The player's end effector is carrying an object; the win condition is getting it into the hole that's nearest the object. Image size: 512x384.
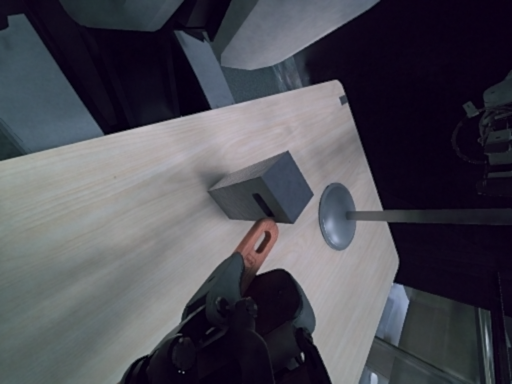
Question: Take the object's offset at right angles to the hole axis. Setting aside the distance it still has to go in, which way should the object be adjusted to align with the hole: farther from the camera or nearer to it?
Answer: Nearer

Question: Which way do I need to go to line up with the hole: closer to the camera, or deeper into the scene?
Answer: Closer to the camera.

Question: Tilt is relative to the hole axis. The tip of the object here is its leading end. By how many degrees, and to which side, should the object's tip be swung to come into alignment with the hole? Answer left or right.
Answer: 4 degrees, right

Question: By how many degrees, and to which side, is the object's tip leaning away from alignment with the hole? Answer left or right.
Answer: 4 degrees, left

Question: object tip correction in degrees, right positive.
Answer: 4

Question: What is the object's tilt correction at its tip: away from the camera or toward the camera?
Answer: The tip needs 4° away from the camera.

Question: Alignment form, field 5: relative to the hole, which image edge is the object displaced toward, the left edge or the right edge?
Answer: Right edge
